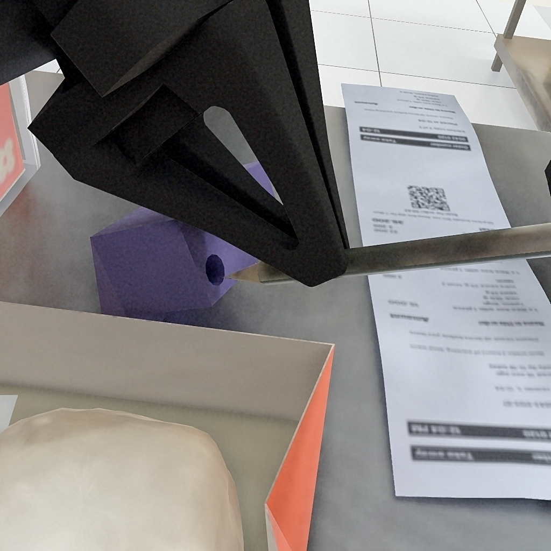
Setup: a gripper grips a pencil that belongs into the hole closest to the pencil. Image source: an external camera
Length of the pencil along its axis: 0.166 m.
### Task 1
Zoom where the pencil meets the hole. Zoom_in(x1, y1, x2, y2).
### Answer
zoom_in(200, 220, 300, 320)
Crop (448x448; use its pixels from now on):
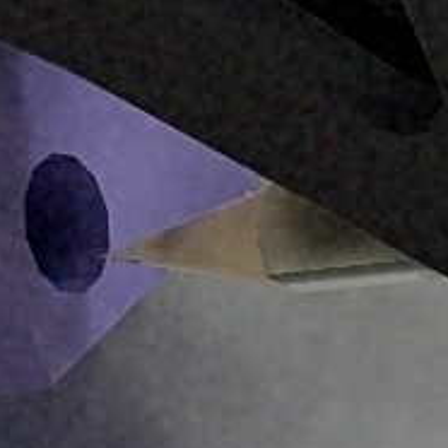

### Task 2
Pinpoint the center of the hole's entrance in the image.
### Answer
[67, 223]

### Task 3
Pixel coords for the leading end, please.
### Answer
[100, 256]

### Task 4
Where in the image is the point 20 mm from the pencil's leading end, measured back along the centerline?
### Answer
[332, 230]

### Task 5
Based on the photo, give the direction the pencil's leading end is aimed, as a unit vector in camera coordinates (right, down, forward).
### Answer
[-0.86, 0.10, 0.50]

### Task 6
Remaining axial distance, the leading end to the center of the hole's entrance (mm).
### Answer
1.1 mm

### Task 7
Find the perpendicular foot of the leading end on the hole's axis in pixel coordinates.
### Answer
[79, 221]

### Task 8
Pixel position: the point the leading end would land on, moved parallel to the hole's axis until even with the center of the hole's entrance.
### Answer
[88, 258]

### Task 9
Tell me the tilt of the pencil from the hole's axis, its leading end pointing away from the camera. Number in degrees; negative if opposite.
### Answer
0

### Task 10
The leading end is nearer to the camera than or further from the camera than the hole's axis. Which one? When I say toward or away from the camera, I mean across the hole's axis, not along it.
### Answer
Further

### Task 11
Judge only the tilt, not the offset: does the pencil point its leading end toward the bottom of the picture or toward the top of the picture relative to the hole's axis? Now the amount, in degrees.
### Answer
Up, 1°

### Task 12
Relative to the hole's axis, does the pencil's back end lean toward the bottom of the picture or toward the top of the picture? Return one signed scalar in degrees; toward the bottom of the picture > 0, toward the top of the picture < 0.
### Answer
1
